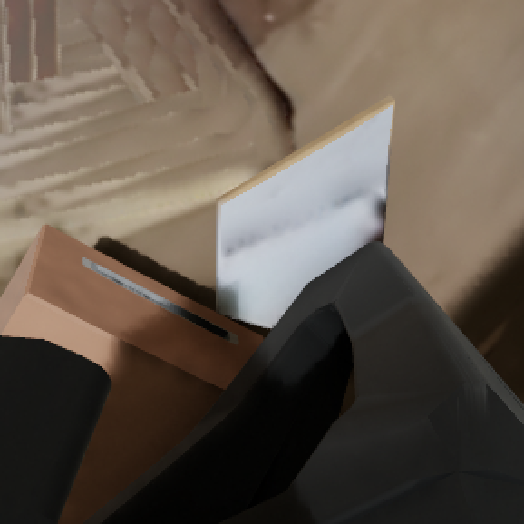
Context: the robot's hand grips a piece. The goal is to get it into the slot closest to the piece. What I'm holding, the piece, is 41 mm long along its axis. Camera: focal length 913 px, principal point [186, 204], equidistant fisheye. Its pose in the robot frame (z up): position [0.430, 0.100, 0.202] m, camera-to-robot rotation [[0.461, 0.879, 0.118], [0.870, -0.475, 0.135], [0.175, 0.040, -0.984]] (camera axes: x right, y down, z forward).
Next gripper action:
Shift the piece 11.0 mm left and 4.7 mm away from the camera. Then slide it straight in.
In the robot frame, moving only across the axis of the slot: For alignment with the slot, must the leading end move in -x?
yes
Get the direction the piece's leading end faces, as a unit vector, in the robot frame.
[0.50, -0.79, -0.35]
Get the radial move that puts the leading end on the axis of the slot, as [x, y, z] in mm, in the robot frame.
[-9.4, -2.8, -6.8]
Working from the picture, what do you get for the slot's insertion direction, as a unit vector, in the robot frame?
[0.50, -0.79, -0.36]
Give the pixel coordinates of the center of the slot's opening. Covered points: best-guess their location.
[161, 302]
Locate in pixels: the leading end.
[234, 321]
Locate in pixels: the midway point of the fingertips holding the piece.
[349, 269]
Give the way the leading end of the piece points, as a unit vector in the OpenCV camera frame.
[-0.52, 0.81, 0.29]
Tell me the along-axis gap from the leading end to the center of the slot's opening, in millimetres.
6.2 mm
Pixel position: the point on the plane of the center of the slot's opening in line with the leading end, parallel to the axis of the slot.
[212, 351]
